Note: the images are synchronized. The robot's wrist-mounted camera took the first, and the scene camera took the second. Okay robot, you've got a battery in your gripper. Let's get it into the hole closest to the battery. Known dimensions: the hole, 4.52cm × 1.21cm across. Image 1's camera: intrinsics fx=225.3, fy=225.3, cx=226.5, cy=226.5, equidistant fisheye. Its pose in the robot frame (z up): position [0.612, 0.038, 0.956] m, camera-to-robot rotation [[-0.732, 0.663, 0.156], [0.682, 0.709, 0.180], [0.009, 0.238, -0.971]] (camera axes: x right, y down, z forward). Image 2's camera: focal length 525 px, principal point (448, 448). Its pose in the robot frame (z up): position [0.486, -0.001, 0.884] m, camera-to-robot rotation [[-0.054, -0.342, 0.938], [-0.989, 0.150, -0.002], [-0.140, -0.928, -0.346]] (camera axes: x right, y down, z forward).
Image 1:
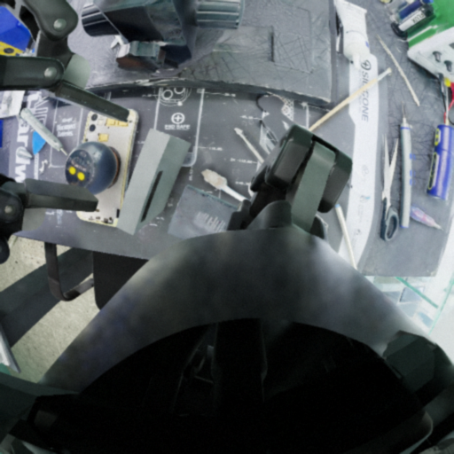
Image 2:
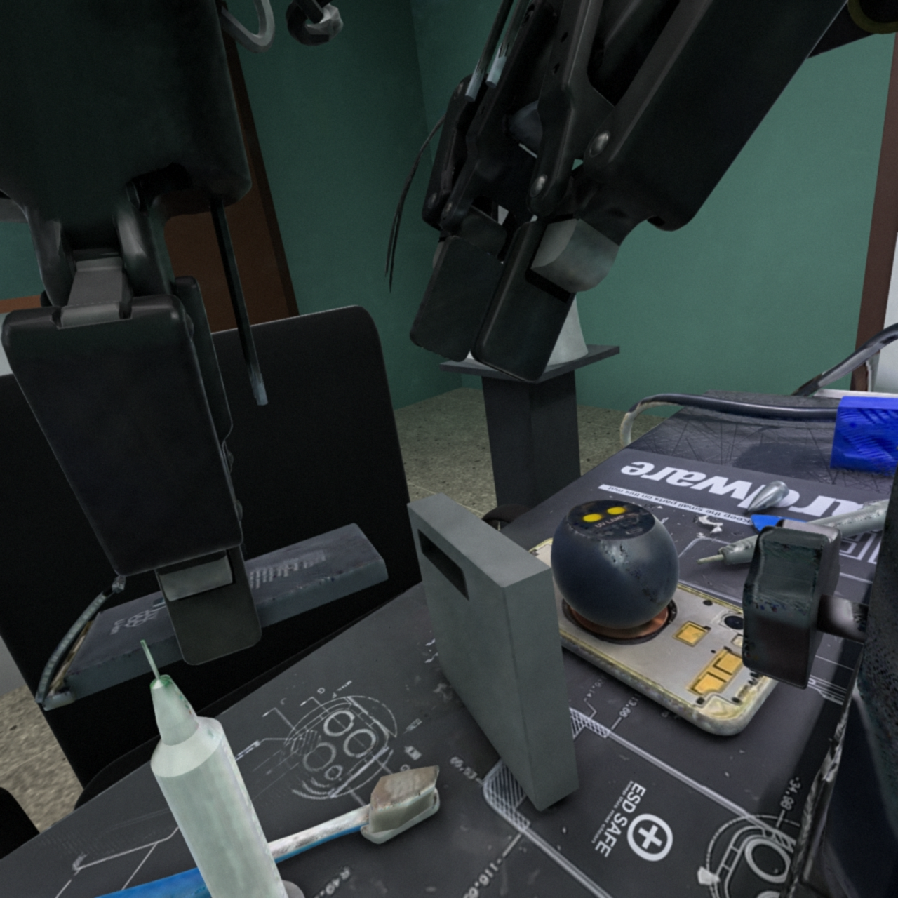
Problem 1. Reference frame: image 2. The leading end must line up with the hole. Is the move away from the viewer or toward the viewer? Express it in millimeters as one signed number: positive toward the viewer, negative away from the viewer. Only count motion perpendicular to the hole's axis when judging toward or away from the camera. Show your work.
Image 2: leading end at (372, 547), hole at (440, 560)
Image 1: leading end at (175, 208), hole at (151, 197)
Let g be the gap along the axis, d the offset away from image 2's camera, and s the offset downward in image 2
s ≈ -13.8 mm
In image 2 it looks 22.1 mm out along the axis: 0.96 g + 0.27 d + 0.01 s = 22.1
In image 1 it looks 0.3 mm across the axis (down is positive): 0.71 d - 0.71 s = 0.3
Solving: g = 26.9 mm, d = -13.4 mm
Final answer: -13.4

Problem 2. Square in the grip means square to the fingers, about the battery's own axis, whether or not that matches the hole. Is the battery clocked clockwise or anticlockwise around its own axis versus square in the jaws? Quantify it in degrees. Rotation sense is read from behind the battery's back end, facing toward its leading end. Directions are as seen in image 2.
Anticlockwise, 5 degrees

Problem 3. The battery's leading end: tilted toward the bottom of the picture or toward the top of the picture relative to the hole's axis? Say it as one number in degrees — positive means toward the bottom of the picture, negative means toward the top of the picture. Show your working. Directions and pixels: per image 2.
Leading end at (372, 547)
50 mm back along its center line: (232, 597)
If it were straight, that would be at (231, 596)
The difference has a component of 1.3 px toward the bottom of the picture
At about 2.99 px/mm, that's 1.3 / 2.99 = 0.4 mm
Its back end leans asin(0.4 / 50) = 0° that way
Final answer: 0

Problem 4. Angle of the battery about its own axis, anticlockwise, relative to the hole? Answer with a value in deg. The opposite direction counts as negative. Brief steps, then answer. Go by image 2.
Across its leading end, its midline runs from (369, 537) to (374, 557)
Matched to the hole, that would run from (369, 537) to (374, 556)
So it's rolled about 2° anticlockwise
Final answer: 2

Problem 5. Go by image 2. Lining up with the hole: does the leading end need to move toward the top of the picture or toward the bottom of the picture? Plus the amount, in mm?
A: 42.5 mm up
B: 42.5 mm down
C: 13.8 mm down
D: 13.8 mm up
C

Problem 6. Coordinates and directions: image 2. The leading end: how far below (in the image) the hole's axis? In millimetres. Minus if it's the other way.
-13.8

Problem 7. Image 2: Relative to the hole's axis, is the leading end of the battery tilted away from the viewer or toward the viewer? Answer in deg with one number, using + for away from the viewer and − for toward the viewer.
0

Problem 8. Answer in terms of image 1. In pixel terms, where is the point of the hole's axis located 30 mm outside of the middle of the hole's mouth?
(181, 211)

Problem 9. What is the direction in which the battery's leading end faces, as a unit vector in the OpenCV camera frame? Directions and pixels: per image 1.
[-0.91, -0.41, -0.12]

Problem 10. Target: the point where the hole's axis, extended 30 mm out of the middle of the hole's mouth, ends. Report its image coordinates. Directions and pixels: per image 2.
(370, 587)

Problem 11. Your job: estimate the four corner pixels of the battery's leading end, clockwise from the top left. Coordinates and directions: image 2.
(355, 520), (386, 556), (391, 578), (360, 539)

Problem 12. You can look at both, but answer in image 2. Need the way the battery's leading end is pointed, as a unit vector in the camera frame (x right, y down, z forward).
[0.90, -0.28, 0.35]

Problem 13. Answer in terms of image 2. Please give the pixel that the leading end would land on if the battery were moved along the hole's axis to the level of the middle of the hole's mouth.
(437, 524)

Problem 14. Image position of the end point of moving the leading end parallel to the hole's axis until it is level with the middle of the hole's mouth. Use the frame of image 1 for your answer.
(145, 194)
